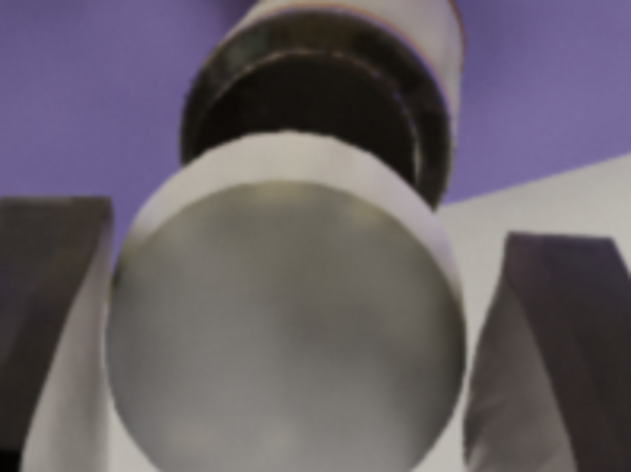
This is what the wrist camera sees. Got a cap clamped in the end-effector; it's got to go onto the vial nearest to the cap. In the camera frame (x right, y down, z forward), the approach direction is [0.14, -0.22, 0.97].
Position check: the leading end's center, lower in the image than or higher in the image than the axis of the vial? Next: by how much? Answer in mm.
Lower, 0.9 mm

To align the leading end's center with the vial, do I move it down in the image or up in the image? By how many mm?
Up, 0.9 mm

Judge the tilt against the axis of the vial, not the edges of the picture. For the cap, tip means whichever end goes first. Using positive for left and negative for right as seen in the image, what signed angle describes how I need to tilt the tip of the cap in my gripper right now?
-5°

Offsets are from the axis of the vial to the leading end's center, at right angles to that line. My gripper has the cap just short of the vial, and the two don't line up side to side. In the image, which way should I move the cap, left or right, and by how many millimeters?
Left, 1.8 mm

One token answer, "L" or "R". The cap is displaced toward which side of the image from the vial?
R
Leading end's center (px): (287, 284)
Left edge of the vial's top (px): (190, 167)
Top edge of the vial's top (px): (303, 59)
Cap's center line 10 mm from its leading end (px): (284, 335)
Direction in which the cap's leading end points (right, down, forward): [0.06, -0.23, 0.97]
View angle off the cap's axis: 18 degrees

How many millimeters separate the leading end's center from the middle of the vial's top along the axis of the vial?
Hard to tell when looking along the axis: roughly 24 to 39 mm. A look from the side would help.
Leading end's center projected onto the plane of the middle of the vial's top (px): (324, 183)
